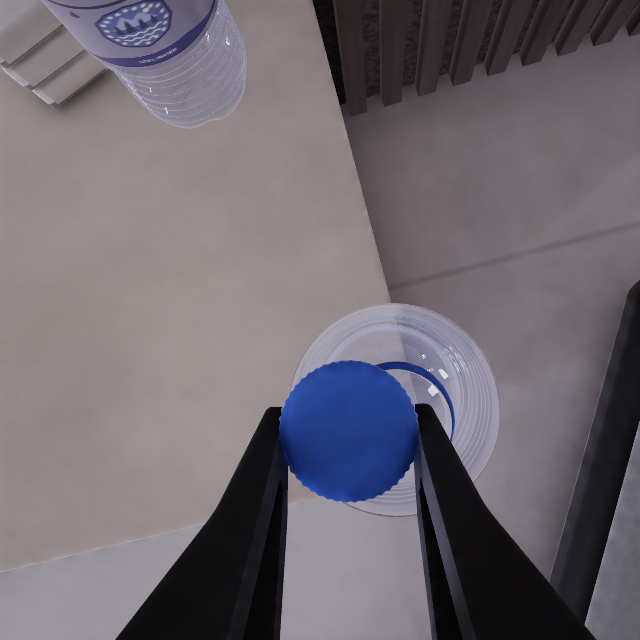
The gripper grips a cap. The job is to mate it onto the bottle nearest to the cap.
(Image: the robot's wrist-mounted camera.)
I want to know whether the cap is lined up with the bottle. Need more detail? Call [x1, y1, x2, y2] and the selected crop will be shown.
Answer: [210, 260, 580, 630]
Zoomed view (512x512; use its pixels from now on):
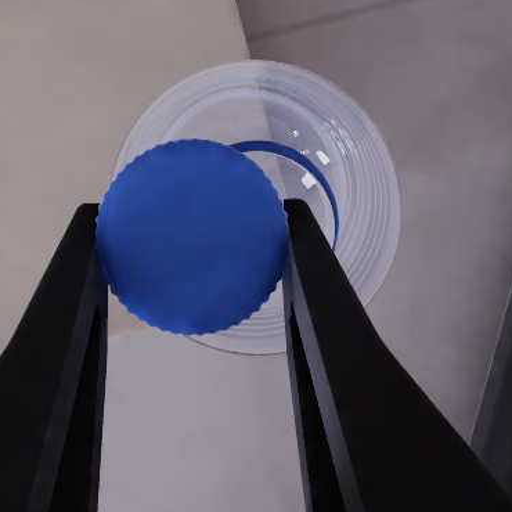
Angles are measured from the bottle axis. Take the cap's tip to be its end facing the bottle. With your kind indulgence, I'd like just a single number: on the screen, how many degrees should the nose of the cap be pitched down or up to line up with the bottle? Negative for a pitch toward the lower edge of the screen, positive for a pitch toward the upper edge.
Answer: +3°
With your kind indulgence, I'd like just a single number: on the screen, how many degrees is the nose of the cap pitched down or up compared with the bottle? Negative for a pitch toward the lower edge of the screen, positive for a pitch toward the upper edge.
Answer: -3°
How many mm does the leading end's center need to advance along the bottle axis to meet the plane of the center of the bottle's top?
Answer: Can't tell exactly from nearly end-on: probably 6 to 23 mm. A look from the side would help.
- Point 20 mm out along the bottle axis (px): [263, 239]
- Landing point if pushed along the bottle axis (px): [195, 225]
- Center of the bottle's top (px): [259, 227]
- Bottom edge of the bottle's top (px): [259, 303]
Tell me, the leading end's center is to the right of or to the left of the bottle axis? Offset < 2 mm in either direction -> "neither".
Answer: Left
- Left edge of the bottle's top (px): [184, 226]
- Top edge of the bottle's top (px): [258, 151]
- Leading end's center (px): [192, 232]
